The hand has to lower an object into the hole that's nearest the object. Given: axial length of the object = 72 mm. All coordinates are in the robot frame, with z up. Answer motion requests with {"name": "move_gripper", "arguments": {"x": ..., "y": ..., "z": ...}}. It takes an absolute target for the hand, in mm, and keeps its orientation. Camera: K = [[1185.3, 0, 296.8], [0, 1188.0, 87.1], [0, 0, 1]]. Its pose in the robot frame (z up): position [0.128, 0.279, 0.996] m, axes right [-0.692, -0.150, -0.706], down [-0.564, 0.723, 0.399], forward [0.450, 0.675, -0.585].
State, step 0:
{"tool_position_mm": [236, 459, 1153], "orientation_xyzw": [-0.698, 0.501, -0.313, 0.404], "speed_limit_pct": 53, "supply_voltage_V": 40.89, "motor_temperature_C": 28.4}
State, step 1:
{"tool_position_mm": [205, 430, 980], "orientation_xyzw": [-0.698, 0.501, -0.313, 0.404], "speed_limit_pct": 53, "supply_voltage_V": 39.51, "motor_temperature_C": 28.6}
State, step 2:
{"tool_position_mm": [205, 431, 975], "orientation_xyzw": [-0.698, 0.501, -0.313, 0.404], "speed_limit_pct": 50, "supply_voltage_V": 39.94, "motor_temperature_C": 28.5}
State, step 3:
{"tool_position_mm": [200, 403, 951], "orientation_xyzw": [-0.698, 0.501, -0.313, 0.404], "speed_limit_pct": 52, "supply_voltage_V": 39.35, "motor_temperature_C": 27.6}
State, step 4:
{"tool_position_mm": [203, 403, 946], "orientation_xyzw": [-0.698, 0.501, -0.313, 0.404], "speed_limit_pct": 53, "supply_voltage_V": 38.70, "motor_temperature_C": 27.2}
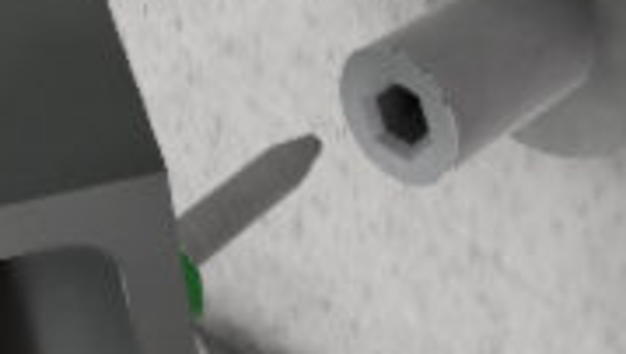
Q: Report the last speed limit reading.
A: 53%

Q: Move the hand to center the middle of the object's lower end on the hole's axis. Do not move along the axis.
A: {"name": "move_gripper", "arguments": {"x": 196, "y": 397, "z": 946}}

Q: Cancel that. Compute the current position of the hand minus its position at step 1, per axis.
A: [-2, -27, -34]

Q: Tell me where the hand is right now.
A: [203, 403, 946]
